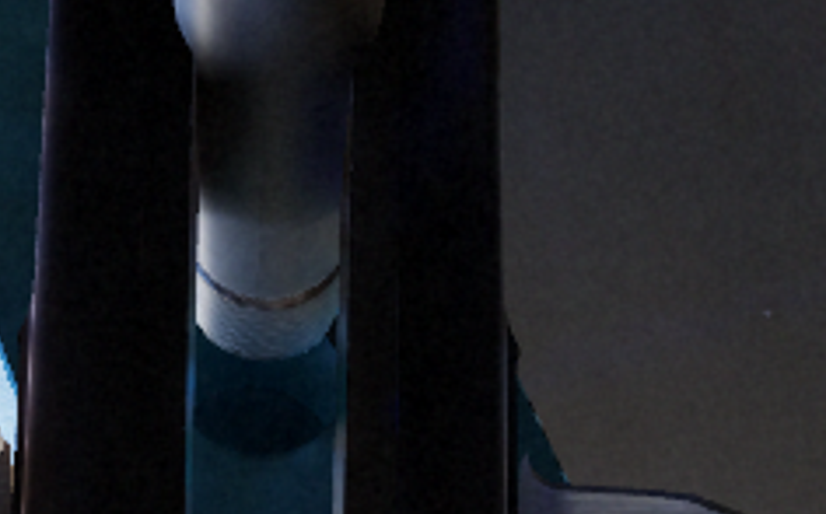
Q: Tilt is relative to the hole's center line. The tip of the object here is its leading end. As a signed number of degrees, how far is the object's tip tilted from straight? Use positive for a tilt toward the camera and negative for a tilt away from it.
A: -9°
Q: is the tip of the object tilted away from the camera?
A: yes
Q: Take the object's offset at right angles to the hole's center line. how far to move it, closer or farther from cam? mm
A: closer, 3.1 mm
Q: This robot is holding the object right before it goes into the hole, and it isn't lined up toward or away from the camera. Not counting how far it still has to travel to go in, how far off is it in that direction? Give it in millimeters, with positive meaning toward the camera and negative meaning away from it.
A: -3.1 mm
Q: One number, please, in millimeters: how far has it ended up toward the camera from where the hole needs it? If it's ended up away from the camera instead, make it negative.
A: -3.1 mm
